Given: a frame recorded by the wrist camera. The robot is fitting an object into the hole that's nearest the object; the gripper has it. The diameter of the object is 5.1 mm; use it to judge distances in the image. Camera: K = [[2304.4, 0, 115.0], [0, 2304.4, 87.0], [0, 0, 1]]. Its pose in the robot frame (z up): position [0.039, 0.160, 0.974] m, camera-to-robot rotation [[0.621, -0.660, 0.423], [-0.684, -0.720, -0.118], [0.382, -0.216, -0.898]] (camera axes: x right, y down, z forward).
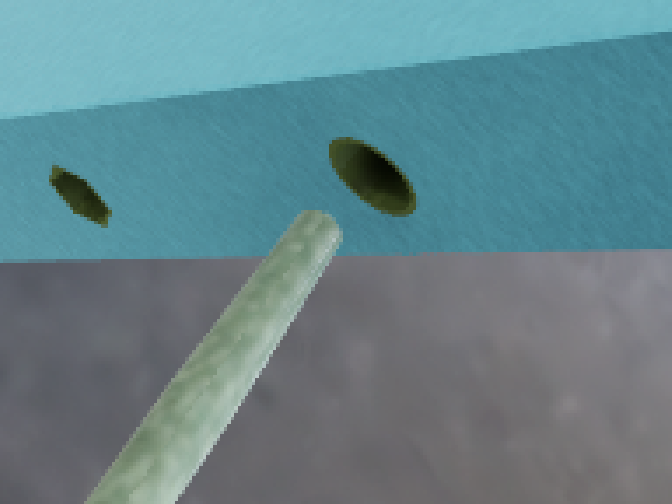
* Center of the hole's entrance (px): (372, 176)
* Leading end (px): (324, 221)
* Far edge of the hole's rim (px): (358, 193)
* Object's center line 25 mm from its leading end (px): (175, 437)
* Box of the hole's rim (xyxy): [334, 141, 411, 211]
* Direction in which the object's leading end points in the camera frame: [0.49, -0.59, 0.64]
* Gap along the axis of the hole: 5.5 mm
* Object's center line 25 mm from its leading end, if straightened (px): (130, 449)

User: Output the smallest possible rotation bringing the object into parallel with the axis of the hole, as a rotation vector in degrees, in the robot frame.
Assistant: [0, -15, -1]

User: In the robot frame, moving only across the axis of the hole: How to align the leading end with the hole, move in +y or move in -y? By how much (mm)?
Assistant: -y, 0.4 mm

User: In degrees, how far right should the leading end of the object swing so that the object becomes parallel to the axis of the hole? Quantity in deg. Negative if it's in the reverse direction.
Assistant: +4

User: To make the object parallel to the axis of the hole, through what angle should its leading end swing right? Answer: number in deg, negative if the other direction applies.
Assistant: +4

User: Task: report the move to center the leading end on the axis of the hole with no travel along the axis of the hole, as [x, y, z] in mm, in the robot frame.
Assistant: [0.0, -0.4, 0.8]

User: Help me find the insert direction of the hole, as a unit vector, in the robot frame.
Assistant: [1.00, 0.00, 0.00]

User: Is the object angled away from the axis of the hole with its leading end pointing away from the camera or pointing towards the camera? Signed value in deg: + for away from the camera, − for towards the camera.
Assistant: +14

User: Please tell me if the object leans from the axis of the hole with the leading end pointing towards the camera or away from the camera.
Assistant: Away
